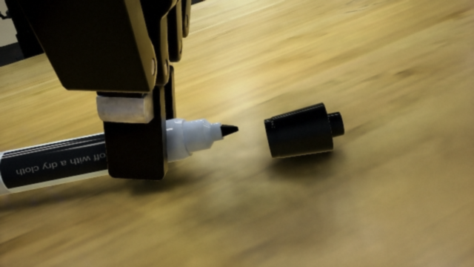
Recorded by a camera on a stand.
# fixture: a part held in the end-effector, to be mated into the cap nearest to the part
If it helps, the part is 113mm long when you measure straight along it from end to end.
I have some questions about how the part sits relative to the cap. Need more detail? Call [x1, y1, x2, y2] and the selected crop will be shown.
[160, 50, 310, 200]
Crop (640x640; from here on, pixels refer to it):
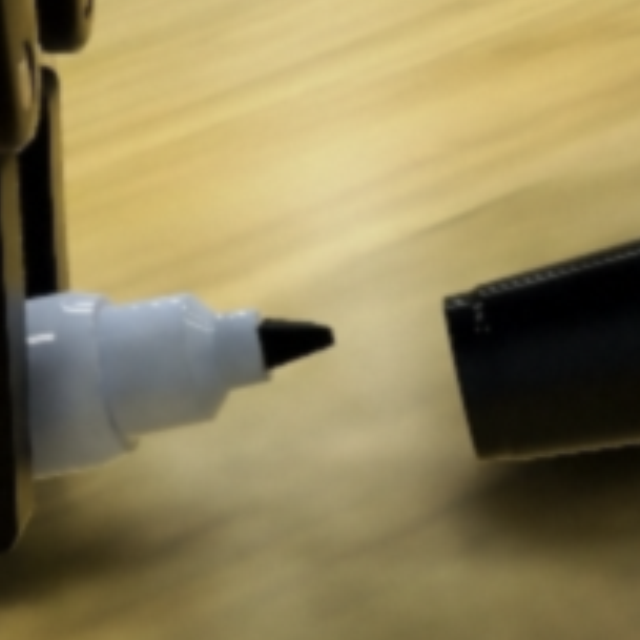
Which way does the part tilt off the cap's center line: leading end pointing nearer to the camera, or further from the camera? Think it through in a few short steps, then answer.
Leading end at [335, 332]
20 mm back along its center line: [123, 373]
If it were straight, that would be at [121, 379]
The difference has a component of 3.1 px further from the camera
At about 1.91 px/mm, that's 3.1 / 1.91 = 1.6 mm
Its back end leans asin(1.6 / 20) = 5° that way, so its leading end points nearer to the camera
=> nearer
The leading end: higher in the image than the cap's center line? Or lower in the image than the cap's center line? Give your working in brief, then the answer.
Leading end at [335, 332], cap at [459, 380]
Gap along the axis ≈ 10.1 mm
Pushed straight in, it lands at [444, 309]
Its miss has a component of 73.2 px toward the top of the picture
Scale that way ≈ 11.19 px/mm
Offset = 73.2 / 11.19 = 6.5 mm
=> higher
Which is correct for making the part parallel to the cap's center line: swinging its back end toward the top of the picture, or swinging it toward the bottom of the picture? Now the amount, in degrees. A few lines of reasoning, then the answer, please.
Leading end at [335, 332]
20 mm back along its center line: [123, 373]
If it were straight, that would be at [121, 379]
The difference has a component of 5.4 px toward the top of the picture
At about 10.96 px/mm, that's 5.4 / 10.96 = 0.5 mm
Its back end leans asin(0.5 / 20) = 1° that way, so its leading end points toward the bottom of the picture
=> 1 degree down
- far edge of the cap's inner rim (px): [461, 379]
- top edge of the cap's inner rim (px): [444, 309]
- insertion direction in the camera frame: [0.97, -0.21, -0.08]
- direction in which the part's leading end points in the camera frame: [0.97, -0.19, -0.16]
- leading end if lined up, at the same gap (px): [349, 404]
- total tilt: 5 degrees
